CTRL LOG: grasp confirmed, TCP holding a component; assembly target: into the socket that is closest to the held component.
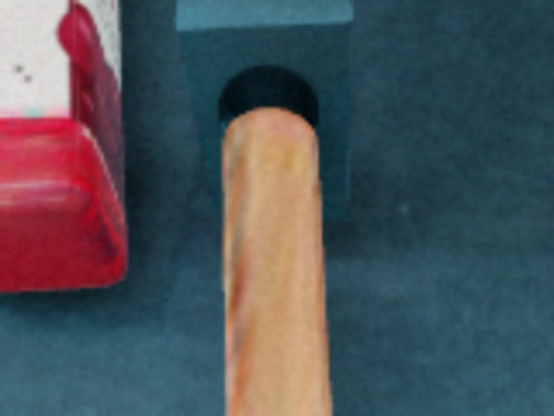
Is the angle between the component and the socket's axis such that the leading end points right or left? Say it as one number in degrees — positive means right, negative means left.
0.0
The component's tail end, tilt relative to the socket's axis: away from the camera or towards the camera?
Away
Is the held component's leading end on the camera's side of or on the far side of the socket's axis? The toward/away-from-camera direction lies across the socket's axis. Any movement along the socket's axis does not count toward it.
Camera's side
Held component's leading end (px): [270, 139]
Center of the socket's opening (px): [268, 113]
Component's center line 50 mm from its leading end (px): [275, 301]
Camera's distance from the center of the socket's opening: 22.1 cm
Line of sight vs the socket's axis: 37.0 deg
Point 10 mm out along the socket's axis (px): [269, 136]
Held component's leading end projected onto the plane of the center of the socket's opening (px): [268, 107]
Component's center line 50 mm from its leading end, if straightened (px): [275, 278]
